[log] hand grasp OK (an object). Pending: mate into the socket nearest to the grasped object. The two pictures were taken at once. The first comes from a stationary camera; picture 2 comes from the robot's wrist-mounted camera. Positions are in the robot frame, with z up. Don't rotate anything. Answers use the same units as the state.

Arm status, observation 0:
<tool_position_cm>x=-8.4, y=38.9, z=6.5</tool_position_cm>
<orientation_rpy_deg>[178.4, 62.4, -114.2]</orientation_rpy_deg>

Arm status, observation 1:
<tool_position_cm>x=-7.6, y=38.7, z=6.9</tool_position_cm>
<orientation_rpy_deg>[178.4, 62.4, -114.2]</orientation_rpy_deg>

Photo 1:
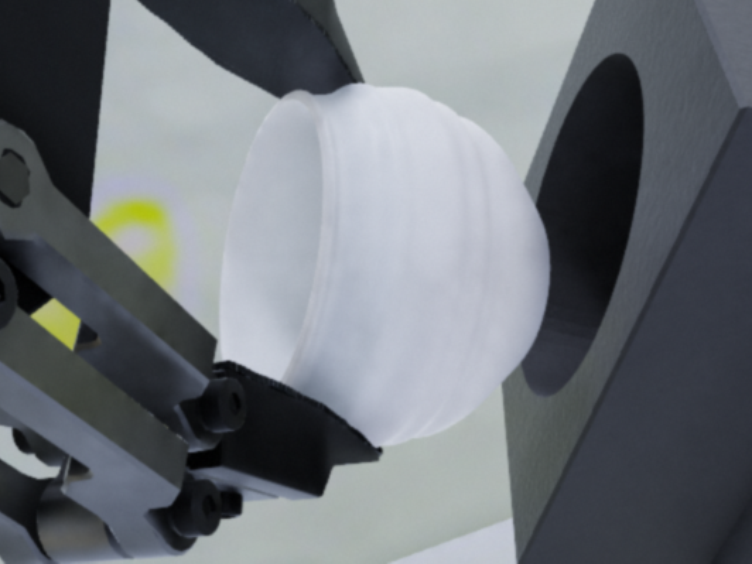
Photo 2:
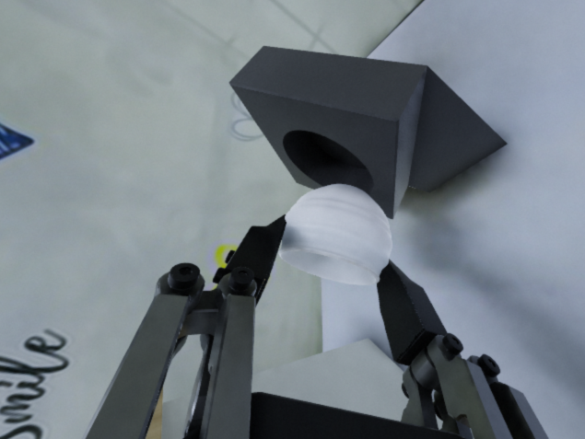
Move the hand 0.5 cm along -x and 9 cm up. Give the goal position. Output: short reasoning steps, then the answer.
Now at x=-7.6, y=38.7, z=6.9
Move by x=-0.5, y=0.0, z=9.0
x: -7.6 - 0.5 = -8.1
y: 38.7 + 0.0 = 38.7
z: 6.9 + 9.0 = 15.9
Answer: x=-8.1, y=38.7, z=15.9
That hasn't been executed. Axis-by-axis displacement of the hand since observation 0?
x=0.8, y=-0.2, z=0.4
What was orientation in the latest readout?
[178.4, 62.4, -114.2]
